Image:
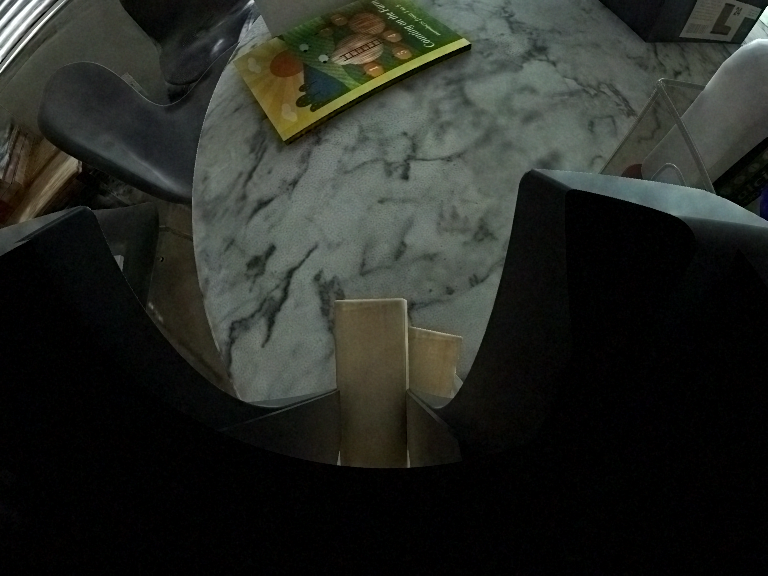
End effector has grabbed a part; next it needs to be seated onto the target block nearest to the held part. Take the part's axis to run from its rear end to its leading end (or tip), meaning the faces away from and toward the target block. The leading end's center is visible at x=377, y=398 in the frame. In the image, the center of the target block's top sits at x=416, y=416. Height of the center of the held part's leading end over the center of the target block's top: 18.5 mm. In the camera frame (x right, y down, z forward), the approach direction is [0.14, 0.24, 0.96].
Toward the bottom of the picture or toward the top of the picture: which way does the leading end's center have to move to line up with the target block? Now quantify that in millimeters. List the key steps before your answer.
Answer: Leading end at x=377, y=398, target block at x=416, y=416
Gap along the axis ≈ 18.5 mm
Pushed straight on, it lands at x=384, y=396
Its miss has a component of 19.8 px toward the top of the picture
Scale that way ≈ 2.27 px/mm
Offset = 19.8 / 2.27 = 8.7 mm
Answer: down, 8.7 mm
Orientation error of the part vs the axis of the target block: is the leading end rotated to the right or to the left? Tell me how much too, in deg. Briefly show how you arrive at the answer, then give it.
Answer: Leading end at x=377, y=398
10 mm back along its center line: x=373, y=405
If it were straight, that would be at x=372, y=400
The difference has a component of 0.2 px to the right
At about 2.77 px/mm, that's 0.2 / 2.77 = 0.1 mm
Its rear end leans asin(0.1 / 10) = 1° that way, so its leading end points to the left
Answer: left, 1°
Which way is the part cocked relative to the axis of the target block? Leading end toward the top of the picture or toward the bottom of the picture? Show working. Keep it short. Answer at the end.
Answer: Leading end at x=377, y=398
10 mm back along its center line: x=373, y=405
If it were straight, that would be at x=372, y=400
The difference has a component of 4.8 px toward the bottom of the picture
At about 2.76 px/mm, that's 4.8 / 2.76 = 1.7 mm
Its rear end leans asin(1.7 / 10) = 10° that way, so its leading end points toward the top of the picture
Answer: up
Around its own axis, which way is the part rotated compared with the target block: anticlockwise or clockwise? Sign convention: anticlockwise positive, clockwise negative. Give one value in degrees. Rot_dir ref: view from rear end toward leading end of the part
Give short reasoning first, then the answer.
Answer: Across its leading end, its midline runs from x=346, y=398 to x=409, y=399
Matched to the target block, that would run from x=346, y=391 to x=408, y=406
So it's rolled about 13° anticlockwise
Answer: +13
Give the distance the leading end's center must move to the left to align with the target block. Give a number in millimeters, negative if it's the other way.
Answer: -13.9
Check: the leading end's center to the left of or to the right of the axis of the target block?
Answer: left
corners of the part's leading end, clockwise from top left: x=343, y=301, x=407, y=299, x=410, y=486, x=350, y=484
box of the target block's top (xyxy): [368, 324, 464, 502]
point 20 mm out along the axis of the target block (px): x=413, y=422
